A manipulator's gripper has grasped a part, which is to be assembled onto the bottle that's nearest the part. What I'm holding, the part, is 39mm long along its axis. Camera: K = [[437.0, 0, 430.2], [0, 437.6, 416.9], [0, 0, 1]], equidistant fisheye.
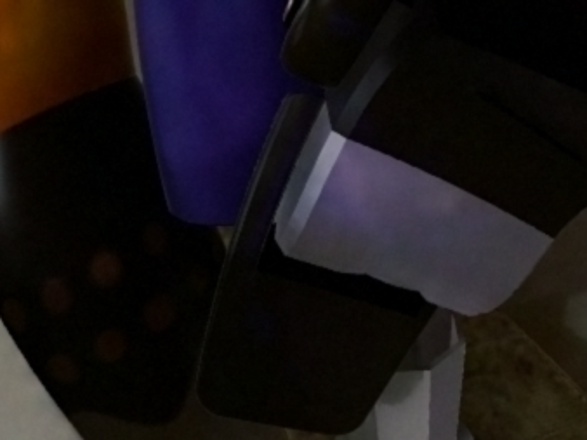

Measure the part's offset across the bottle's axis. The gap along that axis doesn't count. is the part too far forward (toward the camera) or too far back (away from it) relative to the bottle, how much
too far forward, 1 mm
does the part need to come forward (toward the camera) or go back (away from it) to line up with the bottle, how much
back, 1 mm
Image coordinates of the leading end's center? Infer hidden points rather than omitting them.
(297, 172)
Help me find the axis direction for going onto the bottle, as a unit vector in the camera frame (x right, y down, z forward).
[-0.02, 0.66, 0.75]
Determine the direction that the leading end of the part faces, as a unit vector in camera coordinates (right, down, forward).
[-0.03, 0.65, 0.76]
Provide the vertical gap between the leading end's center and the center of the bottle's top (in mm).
30 mm
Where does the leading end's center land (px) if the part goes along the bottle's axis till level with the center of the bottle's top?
(323, 342)
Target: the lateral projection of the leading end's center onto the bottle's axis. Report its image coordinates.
(393, 159)
